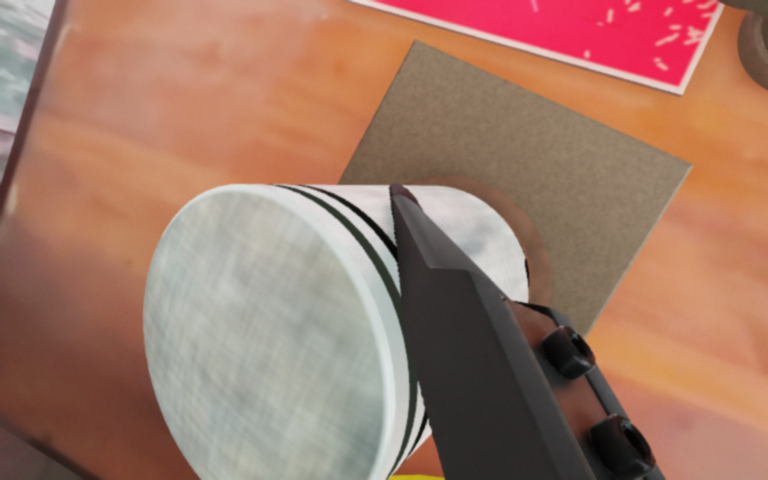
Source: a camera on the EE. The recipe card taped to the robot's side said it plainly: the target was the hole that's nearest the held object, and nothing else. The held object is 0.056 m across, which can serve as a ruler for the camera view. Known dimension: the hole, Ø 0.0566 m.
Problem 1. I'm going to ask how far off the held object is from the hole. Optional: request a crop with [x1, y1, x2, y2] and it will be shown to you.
[180, 20, 640, 480]
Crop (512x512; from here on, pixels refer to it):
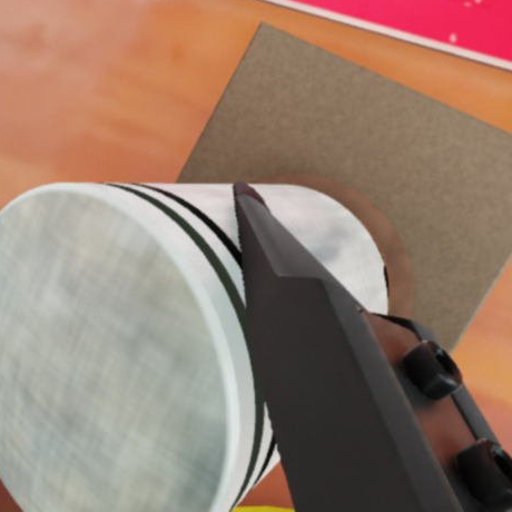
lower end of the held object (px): (280, 293)
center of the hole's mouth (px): (289, 290)
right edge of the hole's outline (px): (391, 291)
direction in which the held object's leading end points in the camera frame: [0.53, -0.10, 0.84]
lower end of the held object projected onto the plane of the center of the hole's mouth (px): (289, 289)
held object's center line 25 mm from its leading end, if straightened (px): (261, 300)
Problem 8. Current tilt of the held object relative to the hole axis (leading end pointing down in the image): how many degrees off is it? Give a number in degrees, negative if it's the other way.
-7.2
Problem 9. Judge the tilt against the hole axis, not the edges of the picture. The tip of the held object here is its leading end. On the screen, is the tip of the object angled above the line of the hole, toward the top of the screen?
Yes
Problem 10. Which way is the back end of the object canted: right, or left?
It's canted left.
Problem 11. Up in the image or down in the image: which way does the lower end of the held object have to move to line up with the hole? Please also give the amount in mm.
0 mm
